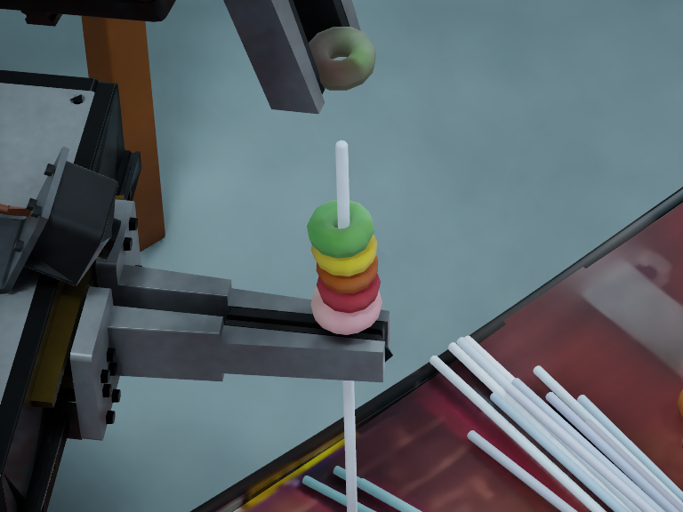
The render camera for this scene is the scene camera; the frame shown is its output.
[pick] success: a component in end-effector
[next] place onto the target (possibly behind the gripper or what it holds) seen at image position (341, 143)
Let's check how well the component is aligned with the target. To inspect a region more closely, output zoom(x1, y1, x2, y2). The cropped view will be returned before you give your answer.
zoom(240, 0, 450, 210)
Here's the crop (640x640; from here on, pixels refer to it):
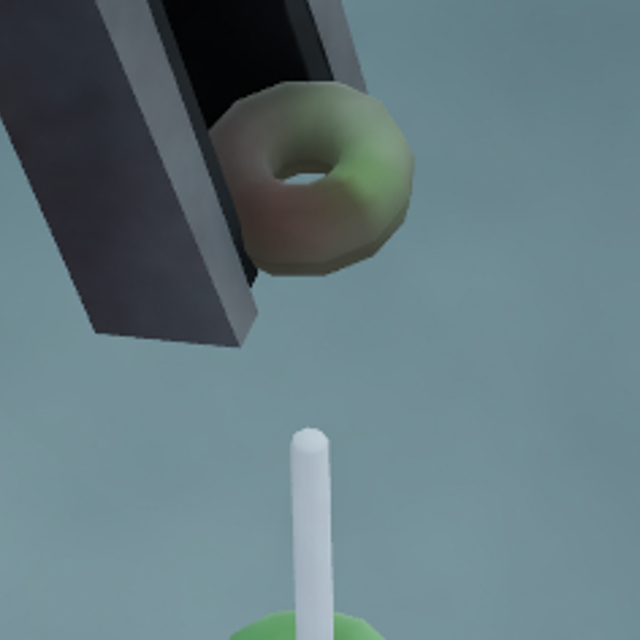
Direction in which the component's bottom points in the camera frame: [0.10, 0.63, 0.77]
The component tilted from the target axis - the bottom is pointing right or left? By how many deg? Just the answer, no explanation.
5° right
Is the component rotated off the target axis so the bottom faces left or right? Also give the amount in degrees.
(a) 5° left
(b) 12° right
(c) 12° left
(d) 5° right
d
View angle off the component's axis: 44°
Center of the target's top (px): (309, 438)
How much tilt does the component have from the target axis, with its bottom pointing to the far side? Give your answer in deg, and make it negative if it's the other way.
4
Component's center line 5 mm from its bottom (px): (303, 168)
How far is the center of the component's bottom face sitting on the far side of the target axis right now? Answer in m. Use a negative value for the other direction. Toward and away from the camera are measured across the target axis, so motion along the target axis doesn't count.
-0.0025
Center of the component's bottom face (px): (309, 210)
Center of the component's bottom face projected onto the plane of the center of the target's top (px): (313, 459)
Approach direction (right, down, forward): [0.01, 0.69, 0.73]
